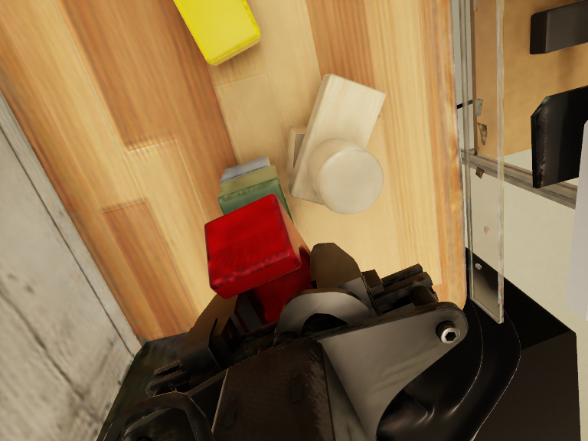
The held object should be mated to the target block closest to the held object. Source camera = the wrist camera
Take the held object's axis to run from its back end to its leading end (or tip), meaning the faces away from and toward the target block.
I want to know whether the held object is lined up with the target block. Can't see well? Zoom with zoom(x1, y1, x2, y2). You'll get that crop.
zoom(130, 70, 440, 380)
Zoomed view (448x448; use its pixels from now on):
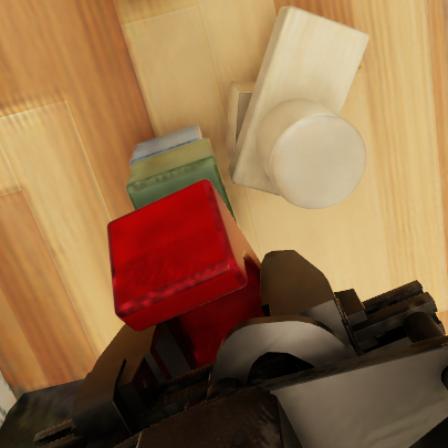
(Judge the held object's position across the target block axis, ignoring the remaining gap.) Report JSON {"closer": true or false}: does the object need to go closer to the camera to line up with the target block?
{"closer": false}
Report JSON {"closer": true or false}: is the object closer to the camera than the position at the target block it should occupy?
{"closer": true}
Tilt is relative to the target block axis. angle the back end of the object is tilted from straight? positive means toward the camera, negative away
-25°
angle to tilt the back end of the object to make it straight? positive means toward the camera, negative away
+25°
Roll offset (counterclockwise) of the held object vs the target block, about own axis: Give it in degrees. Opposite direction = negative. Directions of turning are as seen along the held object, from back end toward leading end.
+7
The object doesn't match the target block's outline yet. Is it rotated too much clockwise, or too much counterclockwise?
It's rotated too much counterclockwise.
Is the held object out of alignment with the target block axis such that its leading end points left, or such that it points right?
left
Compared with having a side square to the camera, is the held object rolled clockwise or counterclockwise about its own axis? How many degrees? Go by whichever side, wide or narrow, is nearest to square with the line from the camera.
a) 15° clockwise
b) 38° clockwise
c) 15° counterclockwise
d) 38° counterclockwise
c
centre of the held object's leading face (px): (201, 257)
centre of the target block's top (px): (201, 253)
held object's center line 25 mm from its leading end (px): (219, 329)
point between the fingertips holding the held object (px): (226, 300)
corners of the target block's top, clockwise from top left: (123, 188), (214, 156), (269, 309), (190, 336)
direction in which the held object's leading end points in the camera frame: [-0.24, -0.71, 0.66]
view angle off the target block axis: 26°
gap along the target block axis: 1.72 cm
